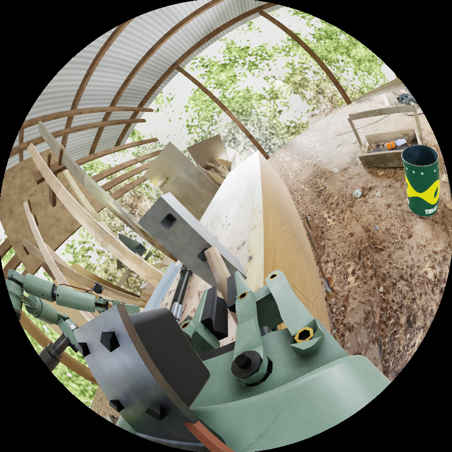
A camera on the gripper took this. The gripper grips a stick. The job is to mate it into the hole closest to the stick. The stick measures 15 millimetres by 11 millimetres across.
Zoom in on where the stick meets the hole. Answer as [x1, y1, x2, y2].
[150, 210, 250, 310]
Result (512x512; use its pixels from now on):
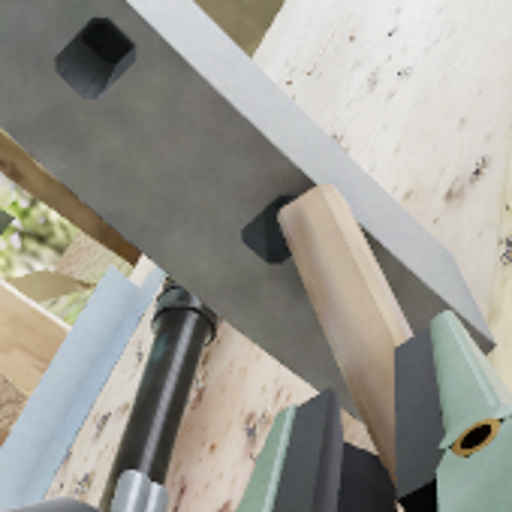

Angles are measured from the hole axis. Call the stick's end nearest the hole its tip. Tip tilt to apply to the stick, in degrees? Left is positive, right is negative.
-11°

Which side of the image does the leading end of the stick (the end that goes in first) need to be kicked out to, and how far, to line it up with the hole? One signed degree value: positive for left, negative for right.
-11°
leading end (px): (311, 208)
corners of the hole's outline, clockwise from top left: (234, 235), (287, 188), (326, 224), (274, 269)
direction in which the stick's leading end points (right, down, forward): [-0.37, -0.59, 0.72]

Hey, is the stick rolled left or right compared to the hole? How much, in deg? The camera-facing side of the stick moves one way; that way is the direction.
right, 9°

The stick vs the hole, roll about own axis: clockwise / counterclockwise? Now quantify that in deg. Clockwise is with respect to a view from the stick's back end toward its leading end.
clockwise, 9°
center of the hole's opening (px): (280, 230)
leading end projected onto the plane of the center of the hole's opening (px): (310, 202)
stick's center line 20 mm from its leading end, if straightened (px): (319, 250)

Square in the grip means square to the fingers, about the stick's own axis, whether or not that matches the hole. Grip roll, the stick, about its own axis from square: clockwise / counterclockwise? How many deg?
0°

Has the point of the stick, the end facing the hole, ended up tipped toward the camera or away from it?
Toward the camera
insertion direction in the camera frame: [-0.17, -0.29, 0.94]

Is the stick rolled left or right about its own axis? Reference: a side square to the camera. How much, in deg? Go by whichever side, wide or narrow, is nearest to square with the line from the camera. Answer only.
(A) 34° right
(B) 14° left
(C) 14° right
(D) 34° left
B
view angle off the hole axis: 28°

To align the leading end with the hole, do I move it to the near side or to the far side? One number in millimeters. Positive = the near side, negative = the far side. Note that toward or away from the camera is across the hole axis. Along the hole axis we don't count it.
-6.2

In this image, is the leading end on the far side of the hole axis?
no
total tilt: 24°
